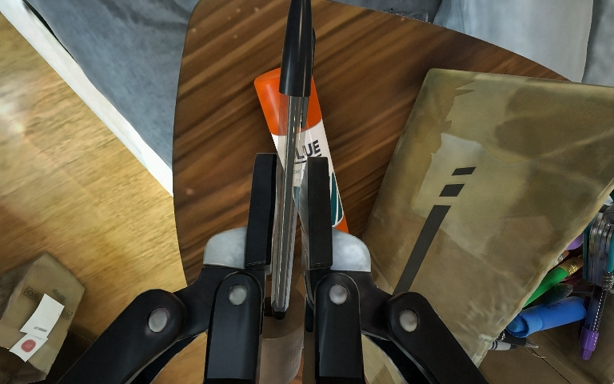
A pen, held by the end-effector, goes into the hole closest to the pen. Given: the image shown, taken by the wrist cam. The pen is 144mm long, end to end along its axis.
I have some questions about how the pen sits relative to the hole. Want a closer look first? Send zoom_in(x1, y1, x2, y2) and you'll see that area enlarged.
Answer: zoom_in(200, 260, 310, 370)
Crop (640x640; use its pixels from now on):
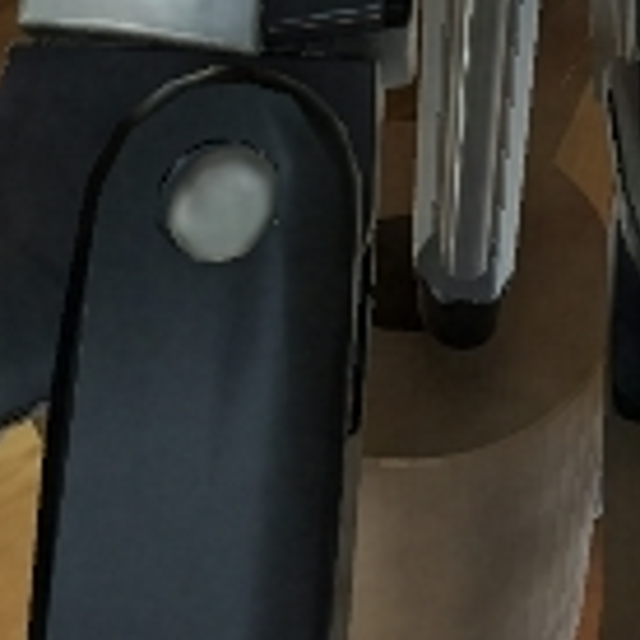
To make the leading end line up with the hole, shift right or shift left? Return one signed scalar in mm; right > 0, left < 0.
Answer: -4.4
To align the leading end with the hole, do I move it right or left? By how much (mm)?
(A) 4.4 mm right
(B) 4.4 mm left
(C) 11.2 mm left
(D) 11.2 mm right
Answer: B
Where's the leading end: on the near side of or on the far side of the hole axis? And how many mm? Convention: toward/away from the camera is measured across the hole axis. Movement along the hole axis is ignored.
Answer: 6.7 mm to the near side
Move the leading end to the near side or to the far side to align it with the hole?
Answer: Far side
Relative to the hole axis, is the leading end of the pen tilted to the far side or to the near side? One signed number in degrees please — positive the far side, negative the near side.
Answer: 7
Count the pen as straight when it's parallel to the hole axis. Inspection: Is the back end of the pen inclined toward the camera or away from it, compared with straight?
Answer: The back end is inclined 7° toward the camera.
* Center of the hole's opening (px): (414, 271)
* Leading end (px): (459, 323)
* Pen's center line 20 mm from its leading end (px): (469, 183)
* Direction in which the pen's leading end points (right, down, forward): [-0.10, 0.83, 0.55]
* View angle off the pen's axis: 33°
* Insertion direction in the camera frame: [-0.09, 0.89, 0.44]
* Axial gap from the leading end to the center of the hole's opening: 1.1 mm
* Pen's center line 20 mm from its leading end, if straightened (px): (470, 161)
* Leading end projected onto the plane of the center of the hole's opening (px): (458, 331)
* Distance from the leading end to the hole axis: 8.0 mm
